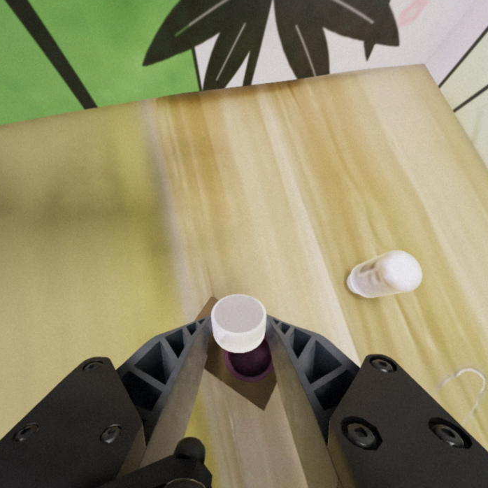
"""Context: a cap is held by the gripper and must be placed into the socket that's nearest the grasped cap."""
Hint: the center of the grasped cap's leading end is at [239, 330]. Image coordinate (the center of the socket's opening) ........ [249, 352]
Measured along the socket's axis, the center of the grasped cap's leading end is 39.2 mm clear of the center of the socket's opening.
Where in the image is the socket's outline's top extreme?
[248, 330]
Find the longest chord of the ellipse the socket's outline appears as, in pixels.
47 px
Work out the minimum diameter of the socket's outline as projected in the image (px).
44 px
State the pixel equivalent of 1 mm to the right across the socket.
1.5
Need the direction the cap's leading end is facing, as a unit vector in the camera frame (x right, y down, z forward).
[0.02, 0.81, 0.58]
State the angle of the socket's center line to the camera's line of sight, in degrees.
11 degrees
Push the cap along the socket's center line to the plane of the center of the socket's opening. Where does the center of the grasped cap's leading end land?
[245, 346]
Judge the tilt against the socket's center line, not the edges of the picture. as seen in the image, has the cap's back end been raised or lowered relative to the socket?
it's been raised.
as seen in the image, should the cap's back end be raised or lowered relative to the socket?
it should be lowered.
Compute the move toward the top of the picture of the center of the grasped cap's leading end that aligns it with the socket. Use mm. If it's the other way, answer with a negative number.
-3.5
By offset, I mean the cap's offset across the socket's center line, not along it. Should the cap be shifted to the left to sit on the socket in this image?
No
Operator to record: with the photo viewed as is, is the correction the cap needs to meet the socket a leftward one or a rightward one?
Rightward
